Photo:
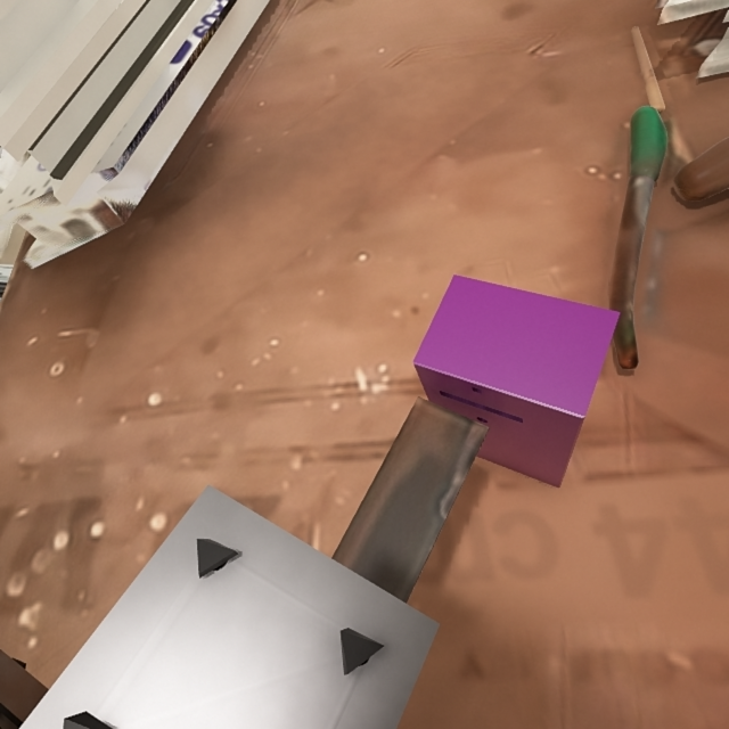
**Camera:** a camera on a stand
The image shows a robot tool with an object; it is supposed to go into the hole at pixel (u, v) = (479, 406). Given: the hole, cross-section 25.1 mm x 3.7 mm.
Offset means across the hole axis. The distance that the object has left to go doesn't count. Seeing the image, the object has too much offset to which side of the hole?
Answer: The left
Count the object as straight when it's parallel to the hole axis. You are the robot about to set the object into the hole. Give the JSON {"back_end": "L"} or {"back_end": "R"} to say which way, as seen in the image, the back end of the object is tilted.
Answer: {"back_end": "L"}
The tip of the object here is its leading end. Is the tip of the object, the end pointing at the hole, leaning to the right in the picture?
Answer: Yes
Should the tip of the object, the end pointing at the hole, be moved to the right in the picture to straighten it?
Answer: No
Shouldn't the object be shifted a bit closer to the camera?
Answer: Yes
